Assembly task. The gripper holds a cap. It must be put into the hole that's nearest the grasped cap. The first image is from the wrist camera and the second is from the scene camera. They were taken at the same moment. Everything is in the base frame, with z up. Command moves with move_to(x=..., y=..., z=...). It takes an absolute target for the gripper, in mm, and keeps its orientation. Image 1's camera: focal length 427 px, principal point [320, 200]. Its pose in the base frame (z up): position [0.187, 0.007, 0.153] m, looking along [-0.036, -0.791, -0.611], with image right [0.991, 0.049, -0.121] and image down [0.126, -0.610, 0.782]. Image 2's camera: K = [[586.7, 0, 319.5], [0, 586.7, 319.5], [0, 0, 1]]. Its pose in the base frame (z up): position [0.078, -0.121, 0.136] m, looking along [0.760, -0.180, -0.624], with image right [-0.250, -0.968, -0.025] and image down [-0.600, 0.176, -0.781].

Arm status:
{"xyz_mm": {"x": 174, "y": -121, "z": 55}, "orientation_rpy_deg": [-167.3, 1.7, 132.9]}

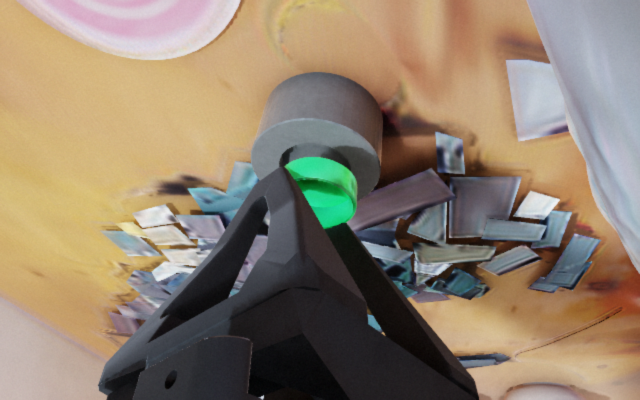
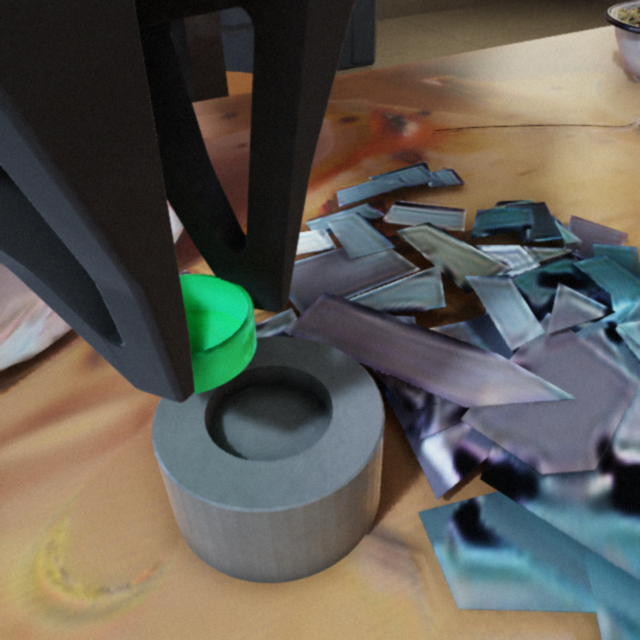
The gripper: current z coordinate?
55 mm
